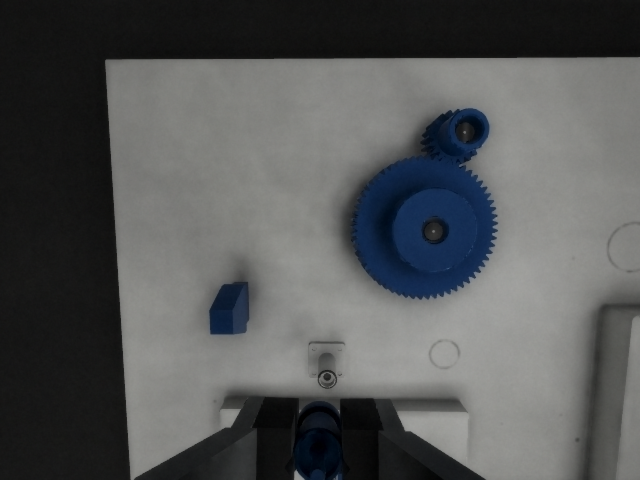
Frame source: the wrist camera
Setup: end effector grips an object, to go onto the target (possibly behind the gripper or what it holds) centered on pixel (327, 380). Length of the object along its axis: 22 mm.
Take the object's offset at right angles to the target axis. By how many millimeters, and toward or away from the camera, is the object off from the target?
4.2 mm toward the camera.
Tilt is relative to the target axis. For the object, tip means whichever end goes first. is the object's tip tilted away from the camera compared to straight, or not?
yes
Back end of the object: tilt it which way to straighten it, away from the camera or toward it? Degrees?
Away from the camera, 13°
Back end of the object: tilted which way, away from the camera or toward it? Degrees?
Toward the camera, 13°
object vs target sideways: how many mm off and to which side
2.8 mm, left
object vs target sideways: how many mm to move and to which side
2.8 mm, right
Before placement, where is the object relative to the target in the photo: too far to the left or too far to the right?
It's too far to the left.
